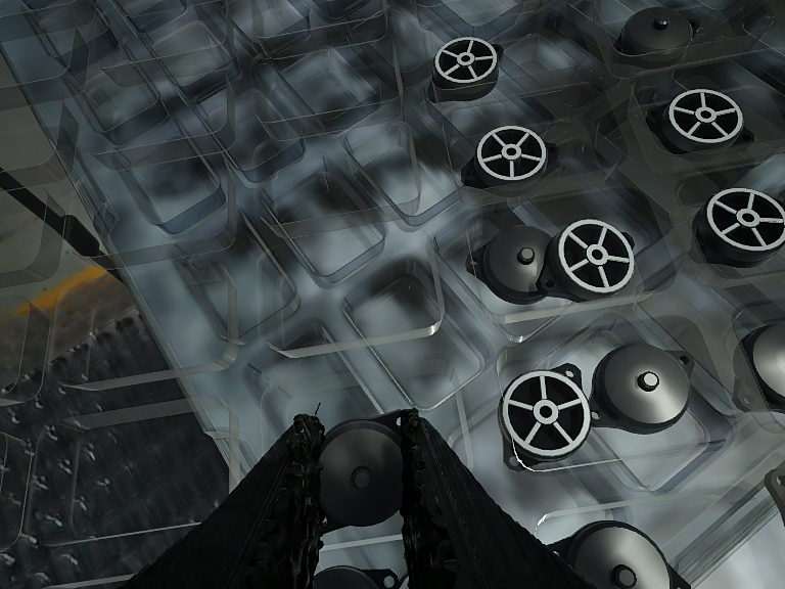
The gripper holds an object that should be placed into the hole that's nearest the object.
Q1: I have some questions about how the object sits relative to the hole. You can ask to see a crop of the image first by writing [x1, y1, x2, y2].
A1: [180, 139, 630, 589]
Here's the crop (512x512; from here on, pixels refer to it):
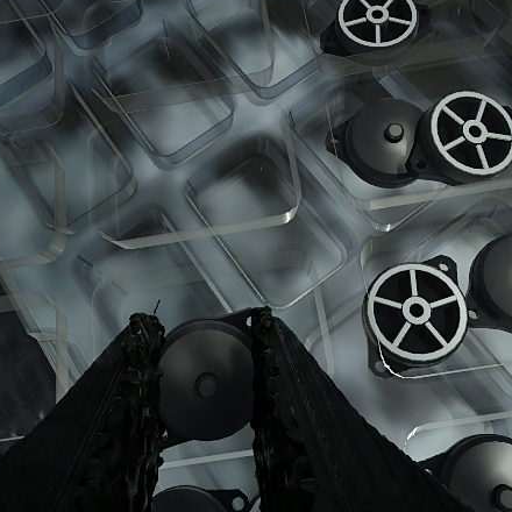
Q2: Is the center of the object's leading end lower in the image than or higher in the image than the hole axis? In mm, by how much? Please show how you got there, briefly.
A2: Leading end at [207, 374], hole at [210, 331]
Gap along the axis ≈ 4.9 mm
Pushed straight in, it lands at [211, 377]
Its miss has a component of 46.1 px toward the bottom of the picture
Scale that way ≈ 5.83 px/mm
Offset = 46.1 / 5.83 = 7.9 mm
Final answer: lower, 7.9 mm
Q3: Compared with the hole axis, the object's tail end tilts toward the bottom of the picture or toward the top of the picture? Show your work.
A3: Leading end at [207, 374]
10 mm back along its center line: [207, 389]
If it were straight, that would be at [197, 367]
The difference has a component of 22.1 px toward the bottom of the picture
At about 6.94 px/mm, that's 22.1 / 6.94 = 3.2 mm
Its tail end leans asin(3.2 / 10) = 19° that way, so its leading end points toward the top of the picture
Final answer: down
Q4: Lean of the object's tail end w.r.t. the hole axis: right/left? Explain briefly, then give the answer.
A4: Leading end at [207, 374]
10 mm back along its center line: [207, 389]
If it were straight, that would be at [197, 367]
The difference has a component of 10.2 px right
At about 6.53 px/mm, that's 10.2 / 6.53 = 1.6 mm
Its tail end leans asin(1.6 / 10) = 9° that way, so its leading end points left
Final answer: right
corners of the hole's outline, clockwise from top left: [94, 278], [313, 242], [341, 391], [99, 427]
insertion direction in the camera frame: [0.10, 0.40, 0.91]
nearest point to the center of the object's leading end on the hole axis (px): [206, 326]
